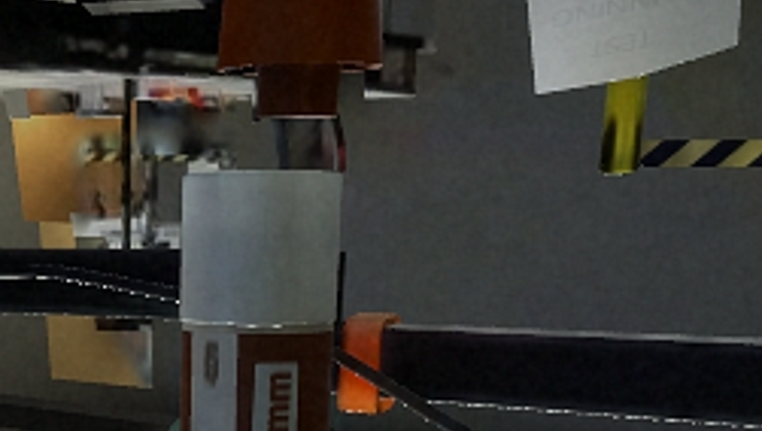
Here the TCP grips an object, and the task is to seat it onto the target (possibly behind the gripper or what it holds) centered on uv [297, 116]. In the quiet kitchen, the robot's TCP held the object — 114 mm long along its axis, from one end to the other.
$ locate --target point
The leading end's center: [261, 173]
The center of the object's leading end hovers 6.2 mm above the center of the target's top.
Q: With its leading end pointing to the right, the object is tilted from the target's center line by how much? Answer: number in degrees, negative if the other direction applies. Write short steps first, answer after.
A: Leading end at [261, 173]
20 mm back along its center line: [256, 351]
If it were straight, that would be at [256, 350]
The difference has a component of 0.1 px to the right
At about 8.66 px/mm, that's 0.1 / 8.66 = 0.0 mm
Its tail end leans asin(0.0 / 20) = 0° that way
So: 0
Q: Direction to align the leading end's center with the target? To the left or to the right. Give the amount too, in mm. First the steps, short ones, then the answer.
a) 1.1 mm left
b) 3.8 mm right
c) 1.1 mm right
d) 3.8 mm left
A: Leading end at [261, 173], target at [297, 116]
Gap along the axis ≈ 6.2 mm
Pushed straight on, it lands at [263, 116]
Its miss has a component of 33.7 px to the left
Scale that way ≈ 8.95 px/mm
Offset = 33.7 / 8.95 = 3.8 mm
So: b
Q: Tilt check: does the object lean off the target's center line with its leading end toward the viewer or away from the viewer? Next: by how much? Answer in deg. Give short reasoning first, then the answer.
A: If it were straight, the object would be seen about 90° from end-on
It's seen about 88° from end-on
Its tail end leans 90 - 88 = 2° toward the viewer, so its leading end points away from the viewer
So: 2° away
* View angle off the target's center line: 88°
